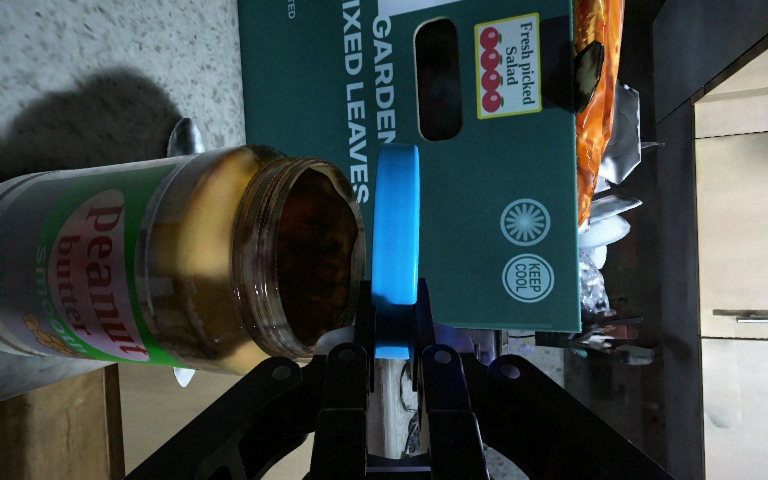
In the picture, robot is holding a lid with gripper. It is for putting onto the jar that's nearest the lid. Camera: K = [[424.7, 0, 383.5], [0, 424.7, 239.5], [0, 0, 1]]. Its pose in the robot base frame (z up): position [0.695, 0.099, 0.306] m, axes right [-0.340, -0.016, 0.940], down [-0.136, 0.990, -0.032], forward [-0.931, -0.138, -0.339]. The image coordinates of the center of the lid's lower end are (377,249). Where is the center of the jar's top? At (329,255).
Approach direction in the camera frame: [-0.94, 0.03, 0.34]
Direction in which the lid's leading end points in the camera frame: [-1.00, -0.03, 0.03]
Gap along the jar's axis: 19 mm
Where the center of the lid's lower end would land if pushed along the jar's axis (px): (340,250)
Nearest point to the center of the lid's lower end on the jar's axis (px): (369,254)
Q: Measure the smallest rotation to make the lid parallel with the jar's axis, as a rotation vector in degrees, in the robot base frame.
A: [1, 18, 0]
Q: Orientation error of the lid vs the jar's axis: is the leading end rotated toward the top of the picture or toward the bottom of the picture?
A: Up
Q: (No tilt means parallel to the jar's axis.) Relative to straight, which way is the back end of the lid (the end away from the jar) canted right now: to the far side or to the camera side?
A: Far side
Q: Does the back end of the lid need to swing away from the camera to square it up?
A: No
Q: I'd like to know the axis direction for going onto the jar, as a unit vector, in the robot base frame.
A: [0.00, 0.00, -1.00]
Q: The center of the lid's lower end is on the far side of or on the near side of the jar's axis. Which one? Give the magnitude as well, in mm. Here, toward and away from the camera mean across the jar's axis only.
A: 11 mm to the far side
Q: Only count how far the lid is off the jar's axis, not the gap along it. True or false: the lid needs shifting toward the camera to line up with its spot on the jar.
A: True
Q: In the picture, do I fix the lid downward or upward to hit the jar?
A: Fix it downward in the picture.
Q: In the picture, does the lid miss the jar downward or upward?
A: It misses upward in the picture.
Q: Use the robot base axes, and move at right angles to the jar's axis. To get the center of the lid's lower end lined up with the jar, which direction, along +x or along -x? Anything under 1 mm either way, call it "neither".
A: +x
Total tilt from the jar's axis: 18.4°
